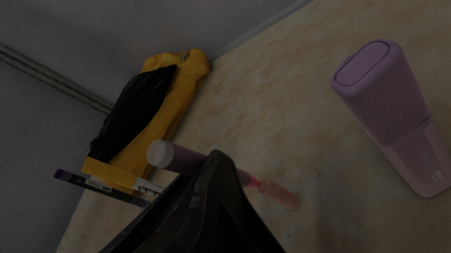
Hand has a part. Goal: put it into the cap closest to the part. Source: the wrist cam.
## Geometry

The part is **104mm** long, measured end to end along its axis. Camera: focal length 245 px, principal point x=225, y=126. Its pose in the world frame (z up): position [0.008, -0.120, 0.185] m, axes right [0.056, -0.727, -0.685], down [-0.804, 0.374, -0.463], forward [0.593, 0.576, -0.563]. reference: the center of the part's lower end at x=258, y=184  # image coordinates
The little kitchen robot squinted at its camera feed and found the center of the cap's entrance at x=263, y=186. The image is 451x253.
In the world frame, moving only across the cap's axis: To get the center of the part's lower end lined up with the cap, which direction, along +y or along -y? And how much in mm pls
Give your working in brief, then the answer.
Move down in the image ≈ -0.7 mm, along [-0.81, 0.59, 0.00]
Move farther from the camera ≈ -1.9 mm, along [0.59, 0.81, 0.00]
y: -0.7 × 0.59 + -1.9 × 0.81 = -2.0 mm
=> -y, 2.0 mm
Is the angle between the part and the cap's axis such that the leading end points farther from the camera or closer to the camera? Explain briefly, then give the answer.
If it were straight, the part would be seen about 42° from end-on
It's seen about 24° from end-on
Its back end leans 42 - 24 = 18° closer to the camera, so its leading end points farther from the camera
=> Farther
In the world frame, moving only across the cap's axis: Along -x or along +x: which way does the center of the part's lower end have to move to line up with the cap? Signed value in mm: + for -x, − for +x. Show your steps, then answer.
Move down in the image ≈ -0.7 mm, along [-0.81, 0.59, 0.00]
Move farther from the camera ≈ -1.9 mm, along [0.59, 0.81, 0.00]
x: -0.7 × -0.81 + -1.9 × 0.59 = -0.6 mm
=> +0.6
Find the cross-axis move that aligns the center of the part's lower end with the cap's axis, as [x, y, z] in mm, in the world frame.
[-0.5, -2.0, 0.0]
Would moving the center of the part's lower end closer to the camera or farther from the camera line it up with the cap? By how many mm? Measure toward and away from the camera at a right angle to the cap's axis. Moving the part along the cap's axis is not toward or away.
Closer, 1.9 mm
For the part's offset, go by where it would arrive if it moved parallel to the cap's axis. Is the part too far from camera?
Yes
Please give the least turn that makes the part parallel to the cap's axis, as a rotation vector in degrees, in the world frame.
[-12, 14, 0]
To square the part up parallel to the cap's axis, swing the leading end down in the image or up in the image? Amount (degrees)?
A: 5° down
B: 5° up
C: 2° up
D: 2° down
A
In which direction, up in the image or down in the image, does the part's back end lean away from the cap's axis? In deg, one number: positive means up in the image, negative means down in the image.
-5
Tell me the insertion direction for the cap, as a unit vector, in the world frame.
[0.00, 0.00, -1.00]
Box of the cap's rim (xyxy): [258, 179, 269, 193]
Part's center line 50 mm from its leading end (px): x=224, y=173
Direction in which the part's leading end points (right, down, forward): [0.51, 0.32, 0.80]
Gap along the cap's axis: 3.7 mm
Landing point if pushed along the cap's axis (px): x=261, y=186
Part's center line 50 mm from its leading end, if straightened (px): x=210, y=158
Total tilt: 19°
